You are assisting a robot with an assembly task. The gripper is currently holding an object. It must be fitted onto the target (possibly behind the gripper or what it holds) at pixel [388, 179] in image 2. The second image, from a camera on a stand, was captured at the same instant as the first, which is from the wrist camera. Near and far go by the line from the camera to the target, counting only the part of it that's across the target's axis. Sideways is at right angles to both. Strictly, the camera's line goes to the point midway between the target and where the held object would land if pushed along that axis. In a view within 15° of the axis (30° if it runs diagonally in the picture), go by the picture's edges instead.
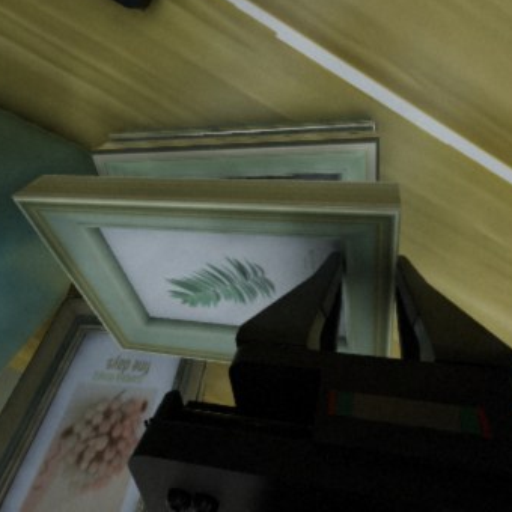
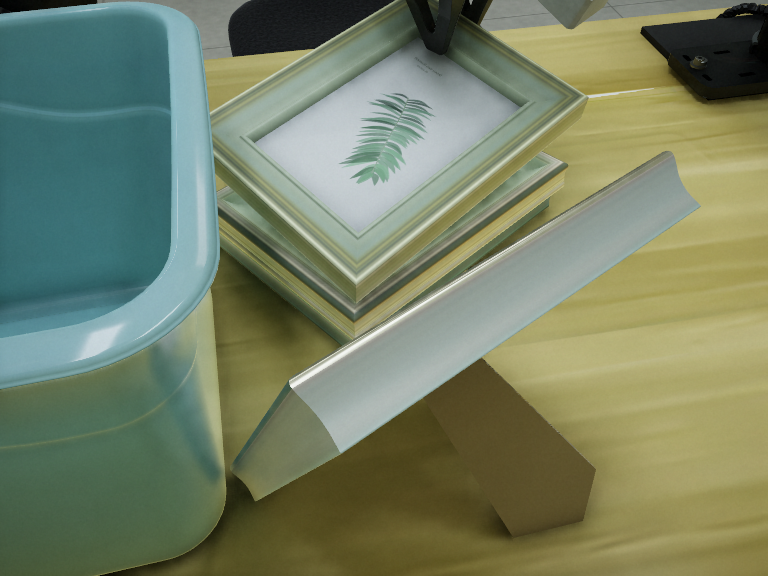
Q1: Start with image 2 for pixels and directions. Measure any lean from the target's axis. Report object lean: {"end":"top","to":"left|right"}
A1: {"end":"top","to":"right"}

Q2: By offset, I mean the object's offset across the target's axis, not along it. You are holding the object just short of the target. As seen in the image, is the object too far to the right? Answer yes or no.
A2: Yes

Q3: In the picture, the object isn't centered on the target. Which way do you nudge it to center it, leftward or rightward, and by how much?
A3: Leftward, 1 mm

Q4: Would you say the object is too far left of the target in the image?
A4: No

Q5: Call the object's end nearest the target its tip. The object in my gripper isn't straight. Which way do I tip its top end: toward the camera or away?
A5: Away from the camera.

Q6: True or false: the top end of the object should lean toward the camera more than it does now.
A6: False

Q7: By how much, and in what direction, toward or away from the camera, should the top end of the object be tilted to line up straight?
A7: 13° away from the camera
